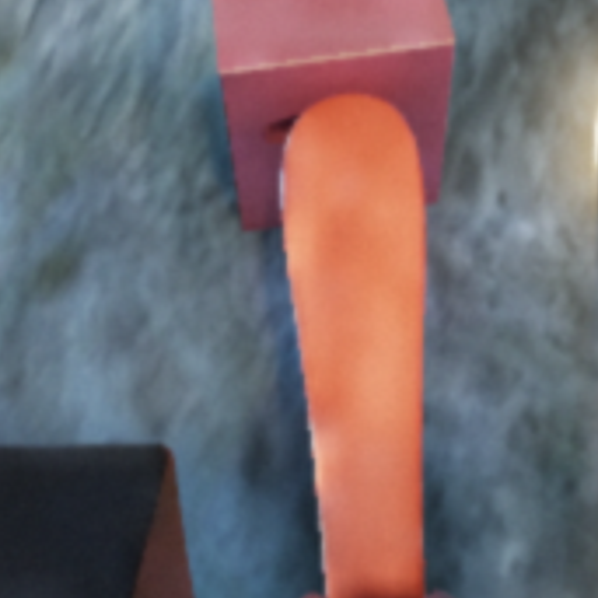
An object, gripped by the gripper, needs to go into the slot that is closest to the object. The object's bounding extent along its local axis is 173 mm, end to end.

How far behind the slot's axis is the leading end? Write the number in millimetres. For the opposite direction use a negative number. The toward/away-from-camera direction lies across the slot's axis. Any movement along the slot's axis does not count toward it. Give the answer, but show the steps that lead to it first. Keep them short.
Leading end at (348, 99), slot at (329, 122)
Gap along the axis ≈ 0.4 mm
Pushed straight in, it lands at (348, 97)
Its miss has a component of 21.0 px toward the viewer
Scale that way ≈ 3.31 px/mm
Offset = 21.0 / 3.31 = 6.3 mm
So: -6.3
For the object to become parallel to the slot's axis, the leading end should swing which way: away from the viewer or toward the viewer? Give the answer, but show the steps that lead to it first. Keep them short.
If it were straight, the object would be seen about 57° from end-on
It's seen about 62° from end-on
Its tail end leans 62 - 57 = 5° away from the viewer, so its leading end points toward the viewer
So: away
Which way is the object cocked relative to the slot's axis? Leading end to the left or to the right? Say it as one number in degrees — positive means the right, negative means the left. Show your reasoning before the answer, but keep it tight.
Leading end at (348, 99)
50 mm back along its center line: (371, 429)
If it were straight, that would be at (407, 413)
The difference has a component of 38.3 px to the left
At about 7.39 px/mm, that's 38.3 / 7.39 = 5.2 mm
Its tail end leans asin(5.2 / 50) = 6° that way, so its leading end points to the right
So: 6
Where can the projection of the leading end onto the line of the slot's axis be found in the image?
(329, 124)
